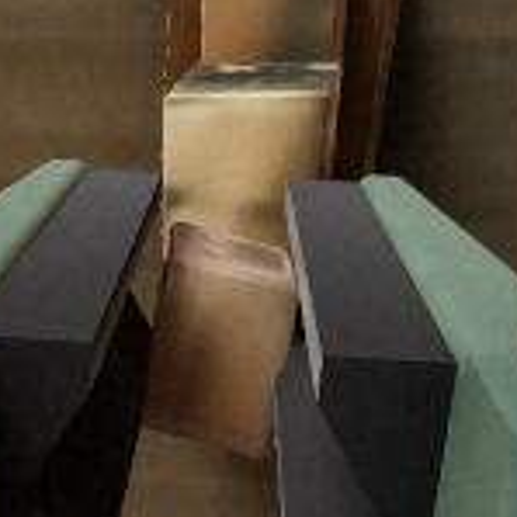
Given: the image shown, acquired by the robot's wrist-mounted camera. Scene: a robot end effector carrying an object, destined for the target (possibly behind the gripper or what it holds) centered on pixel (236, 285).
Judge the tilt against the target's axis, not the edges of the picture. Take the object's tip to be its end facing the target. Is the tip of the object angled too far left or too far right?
Too far left
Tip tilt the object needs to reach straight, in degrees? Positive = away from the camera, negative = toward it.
-10°
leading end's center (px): [221, 318]
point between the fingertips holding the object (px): [218, 279]
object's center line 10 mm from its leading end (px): [218, 354]
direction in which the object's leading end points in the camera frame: [0.07, -0.40, 0.92]
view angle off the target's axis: 28°
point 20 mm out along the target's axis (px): [198, 370]
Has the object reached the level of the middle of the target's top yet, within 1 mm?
no
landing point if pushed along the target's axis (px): [236, 284]
